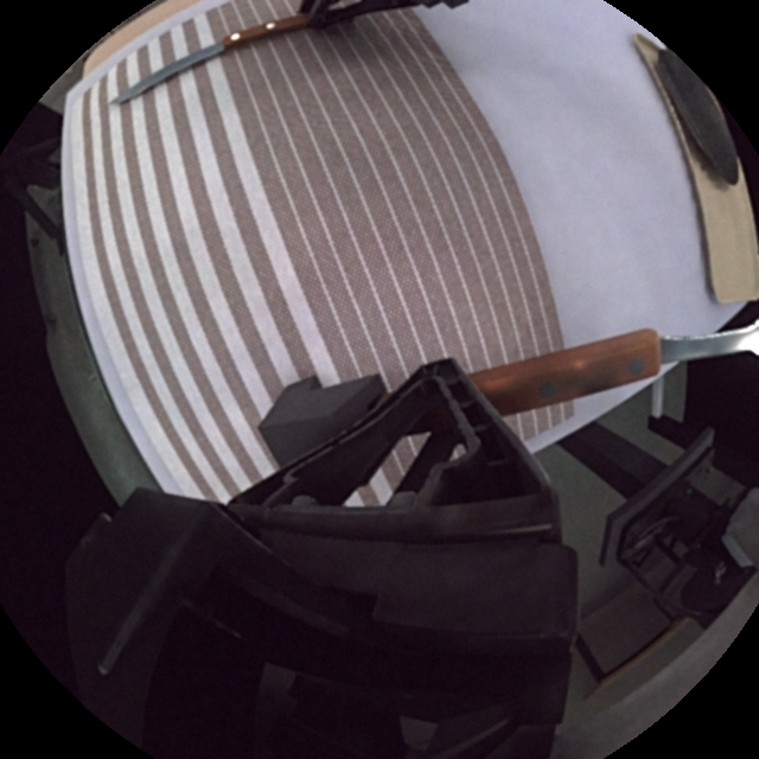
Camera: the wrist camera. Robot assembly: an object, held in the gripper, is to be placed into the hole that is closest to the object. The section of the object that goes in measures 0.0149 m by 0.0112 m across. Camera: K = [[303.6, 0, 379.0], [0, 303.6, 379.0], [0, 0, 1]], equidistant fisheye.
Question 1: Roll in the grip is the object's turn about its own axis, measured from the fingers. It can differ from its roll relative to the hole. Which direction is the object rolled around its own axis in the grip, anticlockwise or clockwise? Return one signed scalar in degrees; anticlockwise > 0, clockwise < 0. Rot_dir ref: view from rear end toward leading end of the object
-1.8
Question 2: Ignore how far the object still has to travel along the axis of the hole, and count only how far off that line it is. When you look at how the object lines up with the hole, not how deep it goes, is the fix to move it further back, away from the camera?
Yes
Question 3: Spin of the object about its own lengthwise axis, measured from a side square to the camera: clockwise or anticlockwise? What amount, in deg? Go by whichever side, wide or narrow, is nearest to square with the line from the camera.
Anticlockwise, 35.3°
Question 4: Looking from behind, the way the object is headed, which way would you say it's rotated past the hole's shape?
Counterclockwise.
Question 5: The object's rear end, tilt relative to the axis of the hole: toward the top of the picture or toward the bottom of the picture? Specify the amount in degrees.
Up, 1.0°
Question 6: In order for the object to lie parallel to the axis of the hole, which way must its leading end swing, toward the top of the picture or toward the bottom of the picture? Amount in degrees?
Up, 1.0°
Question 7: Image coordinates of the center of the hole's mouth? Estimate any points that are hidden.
(382, 417)
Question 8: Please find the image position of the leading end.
(385, 416)
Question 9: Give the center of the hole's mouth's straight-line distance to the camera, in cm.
11.6 cm
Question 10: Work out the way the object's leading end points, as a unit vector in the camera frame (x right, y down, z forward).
[-0.81, 0.22, 0.54]
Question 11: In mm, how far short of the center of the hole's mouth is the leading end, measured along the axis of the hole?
2.6 mm
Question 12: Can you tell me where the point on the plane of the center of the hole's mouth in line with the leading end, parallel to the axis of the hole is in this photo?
(379, 417)
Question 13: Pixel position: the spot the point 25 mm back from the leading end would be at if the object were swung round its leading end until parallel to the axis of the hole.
(447, 406)
